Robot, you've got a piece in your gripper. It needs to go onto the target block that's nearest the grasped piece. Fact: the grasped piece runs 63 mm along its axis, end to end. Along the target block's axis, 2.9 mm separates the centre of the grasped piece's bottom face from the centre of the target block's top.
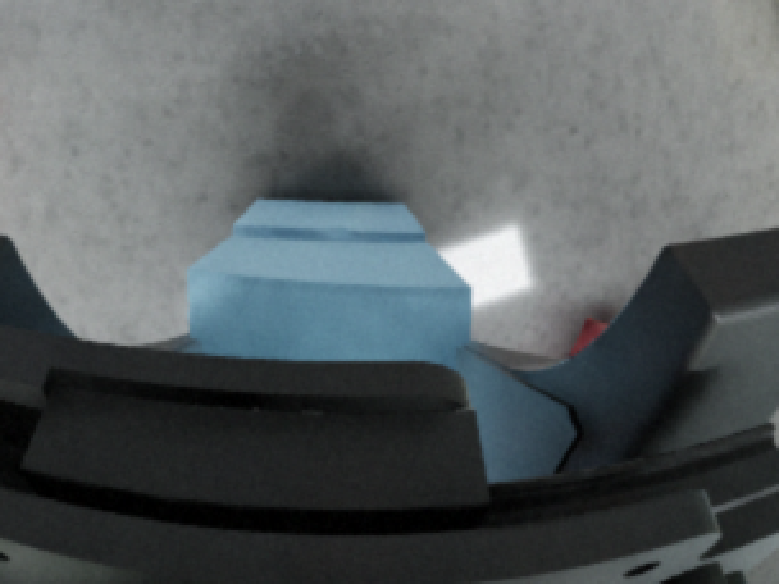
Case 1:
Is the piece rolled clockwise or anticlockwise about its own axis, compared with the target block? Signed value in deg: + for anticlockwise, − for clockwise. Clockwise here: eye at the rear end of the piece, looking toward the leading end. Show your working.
Across its leading end, its midline runs from (227, 327) to (424, 332)
Matched to the target block, that would run from (227, 327) to (424, 332)
So it's rolled about 0°
Answer: 0

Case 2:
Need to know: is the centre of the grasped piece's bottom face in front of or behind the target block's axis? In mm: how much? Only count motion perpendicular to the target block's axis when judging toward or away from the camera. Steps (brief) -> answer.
Leading end at (326, 332), target block at (326, 326)
Gap along the axis ≈ 2.9 mm
Pushed straight on, it lands at (326, 329)
Its miss has a component of 2.7 px away from the viewer
Scale that way ≈ 2.92 px/mm
Offset = 2.7 / 2.92 = 0.9 mm
Answer: 0.9 mm behind

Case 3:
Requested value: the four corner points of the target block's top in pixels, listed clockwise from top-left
(232, 223), (427, 228), (414, 416), (230, 409)

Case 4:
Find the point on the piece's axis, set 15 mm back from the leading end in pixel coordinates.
(325, 346)

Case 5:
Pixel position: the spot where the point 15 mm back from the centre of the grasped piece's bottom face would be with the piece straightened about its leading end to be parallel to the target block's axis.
(325, 350)

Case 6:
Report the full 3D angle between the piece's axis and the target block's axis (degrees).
4
